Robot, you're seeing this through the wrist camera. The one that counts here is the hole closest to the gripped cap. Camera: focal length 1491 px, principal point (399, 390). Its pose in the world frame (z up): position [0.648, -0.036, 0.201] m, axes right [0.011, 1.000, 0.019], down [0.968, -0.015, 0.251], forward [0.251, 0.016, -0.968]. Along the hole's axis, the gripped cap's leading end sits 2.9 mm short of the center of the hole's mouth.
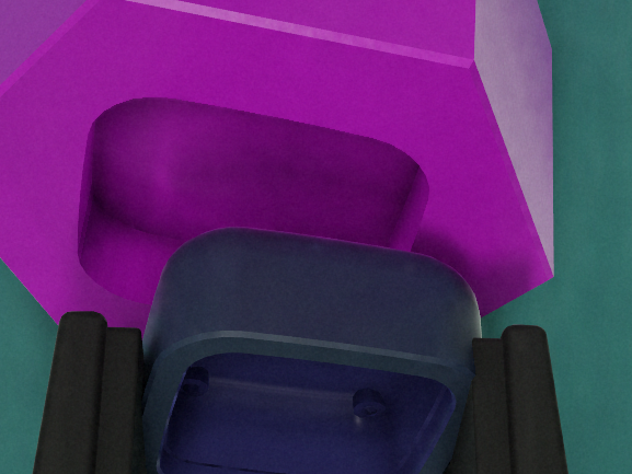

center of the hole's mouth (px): (247, 227)
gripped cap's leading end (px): (302, 308)
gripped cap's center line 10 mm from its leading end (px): (302, 391)
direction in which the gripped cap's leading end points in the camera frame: [-0.03, -0.84, 0.54]
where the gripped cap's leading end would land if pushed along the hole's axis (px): (304, 285)
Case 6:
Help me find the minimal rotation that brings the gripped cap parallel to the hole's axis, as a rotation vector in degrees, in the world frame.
[3, 1, -3]
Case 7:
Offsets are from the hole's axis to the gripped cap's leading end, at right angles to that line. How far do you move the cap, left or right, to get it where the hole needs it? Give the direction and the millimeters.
6.4 mm left
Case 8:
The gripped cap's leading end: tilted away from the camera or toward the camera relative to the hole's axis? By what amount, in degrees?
1 deg away
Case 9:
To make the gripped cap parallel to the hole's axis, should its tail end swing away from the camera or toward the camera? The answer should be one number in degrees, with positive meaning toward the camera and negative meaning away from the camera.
-1
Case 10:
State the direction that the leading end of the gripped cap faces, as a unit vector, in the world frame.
[-0.67, -0.01, -0.74]
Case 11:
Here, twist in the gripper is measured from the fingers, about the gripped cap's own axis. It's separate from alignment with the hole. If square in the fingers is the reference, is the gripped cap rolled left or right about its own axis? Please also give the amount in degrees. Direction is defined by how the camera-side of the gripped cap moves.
10 deg right
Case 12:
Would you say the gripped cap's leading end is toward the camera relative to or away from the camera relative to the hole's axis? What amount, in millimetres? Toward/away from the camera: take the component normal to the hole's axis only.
8.4 mm away
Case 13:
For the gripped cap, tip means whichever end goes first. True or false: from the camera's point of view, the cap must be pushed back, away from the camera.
False
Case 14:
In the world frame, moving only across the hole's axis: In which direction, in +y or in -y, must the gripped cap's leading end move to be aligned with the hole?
-y
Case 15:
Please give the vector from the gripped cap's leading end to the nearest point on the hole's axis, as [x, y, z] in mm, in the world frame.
[-7.0, -5.2, 6.0]
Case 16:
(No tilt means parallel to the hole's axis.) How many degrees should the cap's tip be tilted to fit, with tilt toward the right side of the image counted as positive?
5°
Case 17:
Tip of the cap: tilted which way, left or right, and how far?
5° to the left
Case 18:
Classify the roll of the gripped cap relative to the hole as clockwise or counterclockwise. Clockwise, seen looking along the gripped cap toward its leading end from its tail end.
clockwise
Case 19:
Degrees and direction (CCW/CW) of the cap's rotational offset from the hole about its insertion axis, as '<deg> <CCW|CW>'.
3 CW
